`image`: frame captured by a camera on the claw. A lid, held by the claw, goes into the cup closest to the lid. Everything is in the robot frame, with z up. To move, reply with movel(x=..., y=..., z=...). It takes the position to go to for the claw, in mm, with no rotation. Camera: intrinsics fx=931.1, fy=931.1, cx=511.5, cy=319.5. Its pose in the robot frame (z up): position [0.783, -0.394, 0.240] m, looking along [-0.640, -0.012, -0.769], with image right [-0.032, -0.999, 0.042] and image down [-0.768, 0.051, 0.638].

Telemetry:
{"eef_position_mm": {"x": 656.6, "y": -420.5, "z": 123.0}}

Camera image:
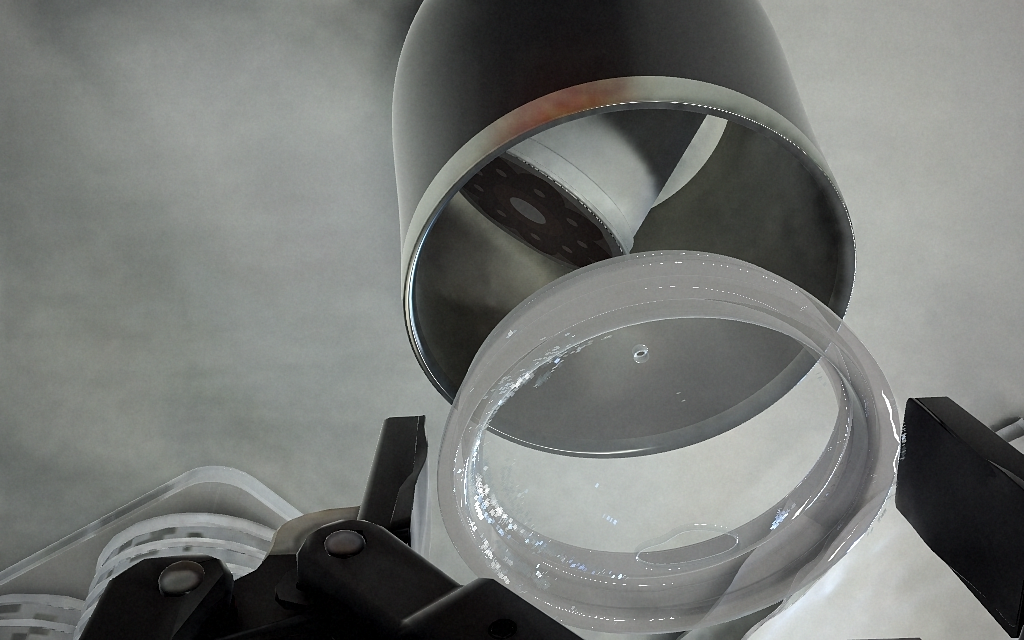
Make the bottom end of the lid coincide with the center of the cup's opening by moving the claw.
movel(x=679.0, y=-415.7, z=117.2)

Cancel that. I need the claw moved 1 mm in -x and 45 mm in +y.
movel(x=655.6, y=-375.5, z=123.0)
